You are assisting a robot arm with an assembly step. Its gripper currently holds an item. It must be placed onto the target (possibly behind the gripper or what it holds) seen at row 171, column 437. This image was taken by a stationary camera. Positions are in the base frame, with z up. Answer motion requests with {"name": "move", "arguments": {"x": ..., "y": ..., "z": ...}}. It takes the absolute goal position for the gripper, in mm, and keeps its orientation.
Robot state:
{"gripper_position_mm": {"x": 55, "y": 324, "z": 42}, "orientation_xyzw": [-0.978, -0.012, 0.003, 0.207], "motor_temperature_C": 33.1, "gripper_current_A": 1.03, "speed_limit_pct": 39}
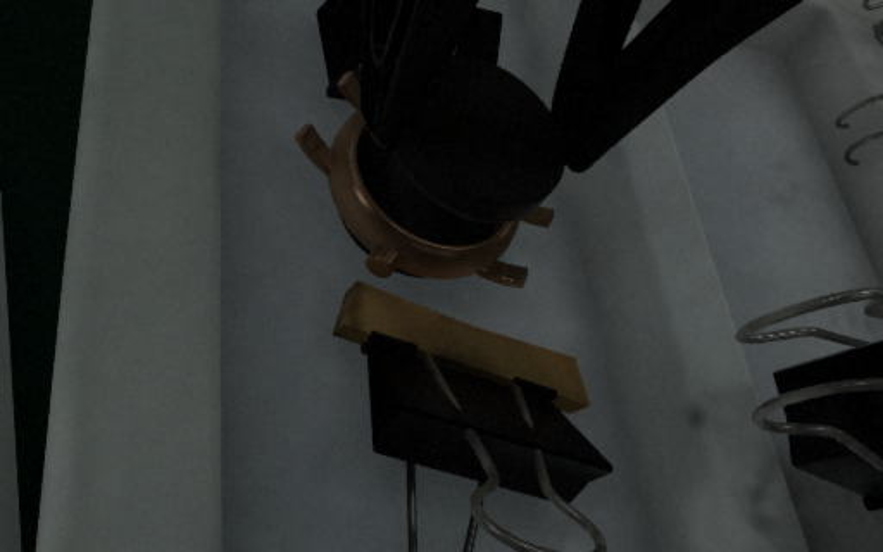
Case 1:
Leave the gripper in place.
{"name": "move", "arguments": {"x": 55, "y": 324, "z": 42}}
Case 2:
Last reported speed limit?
39%
